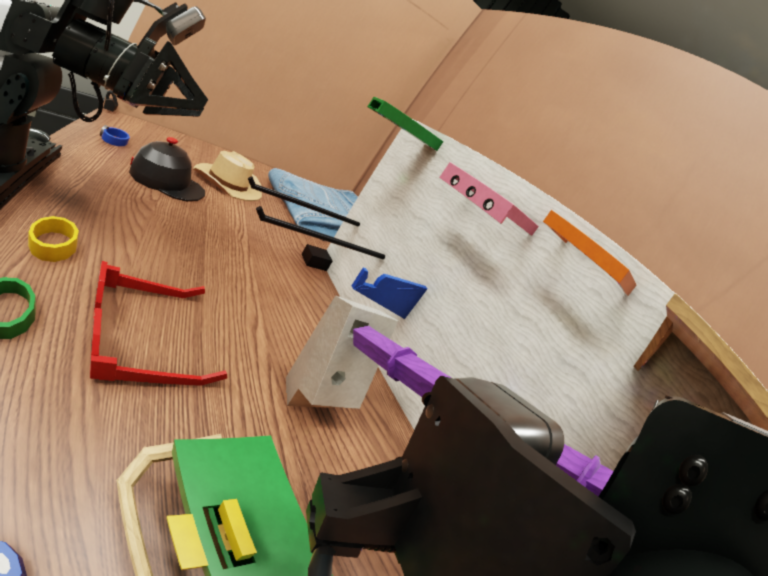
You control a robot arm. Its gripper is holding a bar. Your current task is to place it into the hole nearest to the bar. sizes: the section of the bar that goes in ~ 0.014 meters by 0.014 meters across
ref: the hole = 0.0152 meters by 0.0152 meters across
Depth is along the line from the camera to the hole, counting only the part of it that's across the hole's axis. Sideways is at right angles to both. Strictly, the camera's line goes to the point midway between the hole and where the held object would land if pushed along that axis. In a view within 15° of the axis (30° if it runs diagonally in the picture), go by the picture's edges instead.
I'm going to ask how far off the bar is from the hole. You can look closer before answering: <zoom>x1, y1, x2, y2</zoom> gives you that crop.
<zoom>310, 290, 410, 390</zoom>
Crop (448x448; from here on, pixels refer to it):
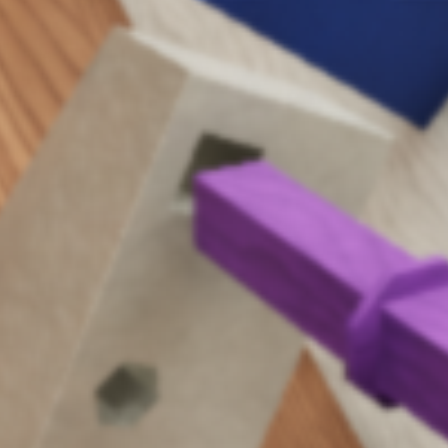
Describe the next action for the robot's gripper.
Tilt the bar's rear end 4° away from the camera, pivoting on its leading end. Roll it 26° clockwise, as seen from its rear end. Shift the bar 3 mm up in the image and 2 mm away from the camera. Then guide it straight in.
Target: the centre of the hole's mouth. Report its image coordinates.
(218, 179)
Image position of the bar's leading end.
(228, 203)
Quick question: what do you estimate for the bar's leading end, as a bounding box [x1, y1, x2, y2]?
[192, 159, 263, 248]
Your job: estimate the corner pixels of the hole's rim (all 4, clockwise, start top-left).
(202, 131), (265, 150), (233, 225), (169, 209)
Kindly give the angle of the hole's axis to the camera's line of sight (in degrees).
40
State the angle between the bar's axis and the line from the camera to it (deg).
37
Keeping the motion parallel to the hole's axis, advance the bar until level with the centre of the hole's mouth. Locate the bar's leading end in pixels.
(201, 185)
